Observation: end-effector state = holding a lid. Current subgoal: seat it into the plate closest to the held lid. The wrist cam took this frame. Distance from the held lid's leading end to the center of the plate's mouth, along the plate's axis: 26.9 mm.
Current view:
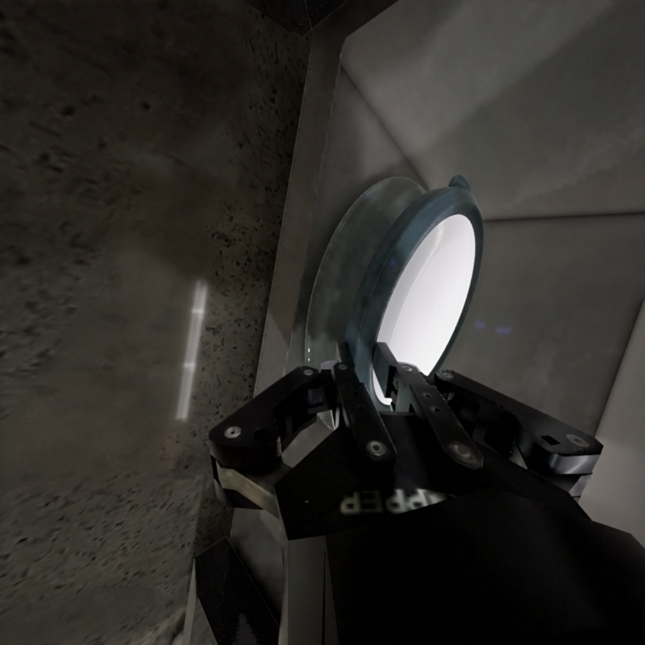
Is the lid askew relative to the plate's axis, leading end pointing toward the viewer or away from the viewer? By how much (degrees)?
Away, 2 deg

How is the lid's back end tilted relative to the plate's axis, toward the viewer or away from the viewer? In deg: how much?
Toward, 2 deg

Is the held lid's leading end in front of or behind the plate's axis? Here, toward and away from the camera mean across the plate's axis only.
In front

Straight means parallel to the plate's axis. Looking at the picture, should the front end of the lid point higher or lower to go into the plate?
lower

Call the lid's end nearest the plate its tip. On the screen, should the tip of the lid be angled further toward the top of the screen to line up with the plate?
No

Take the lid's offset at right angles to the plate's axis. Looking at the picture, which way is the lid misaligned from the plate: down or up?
Up

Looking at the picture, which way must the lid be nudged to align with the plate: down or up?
Down
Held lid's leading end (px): (419, 310)
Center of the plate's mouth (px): (395, 316)
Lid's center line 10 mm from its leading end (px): (429, 313)
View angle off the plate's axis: 66 deg
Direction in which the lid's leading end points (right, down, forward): [-0.68, -0.34, 0.65]
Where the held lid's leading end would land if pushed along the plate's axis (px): (394, 305)
